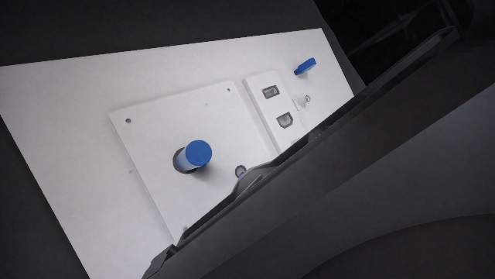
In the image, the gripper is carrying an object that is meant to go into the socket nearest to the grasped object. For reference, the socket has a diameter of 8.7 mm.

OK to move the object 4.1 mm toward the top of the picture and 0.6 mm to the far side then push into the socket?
Not yet. Tilt the object's back end 10.7 degrees toward the top of the picture and 10.6 degrees to the far side, pivoting on its leading end. Then make that move, and guide it straight in.
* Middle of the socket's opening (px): (241, 172)
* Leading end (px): (243, 176)
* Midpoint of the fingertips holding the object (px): (251, 178)
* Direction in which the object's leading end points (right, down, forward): [-0.32, 0.03, 0.95]
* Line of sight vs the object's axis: 19.9 degrees
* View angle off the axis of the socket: 26.4 degrees
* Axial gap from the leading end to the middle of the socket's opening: 5.1 mm
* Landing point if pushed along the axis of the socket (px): (240, 176)
